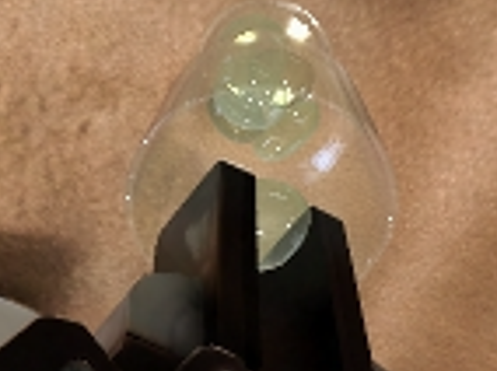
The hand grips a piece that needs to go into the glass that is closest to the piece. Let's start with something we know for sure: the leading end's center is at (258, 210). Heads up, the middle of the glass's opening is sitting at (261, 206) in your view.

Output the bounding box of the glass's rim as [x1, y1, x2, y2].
[133, 93, 390, 309]

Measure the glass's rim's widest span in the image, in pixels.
257

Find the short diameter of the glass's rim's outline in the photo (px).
216

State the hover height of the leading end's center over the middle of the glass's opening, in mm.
4.1

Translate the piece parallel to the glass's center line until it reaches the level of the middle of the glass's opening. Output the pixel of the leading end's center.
(259, 195)

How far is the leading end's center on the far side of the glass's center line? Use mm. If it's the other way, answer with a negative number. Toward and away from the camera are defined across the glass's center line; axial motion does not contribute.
-2.4

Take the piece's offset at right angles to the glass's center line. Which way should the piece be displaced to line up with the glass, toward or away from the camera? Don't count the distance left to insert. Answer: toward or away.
away

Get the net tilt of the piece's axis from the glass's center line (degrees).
3
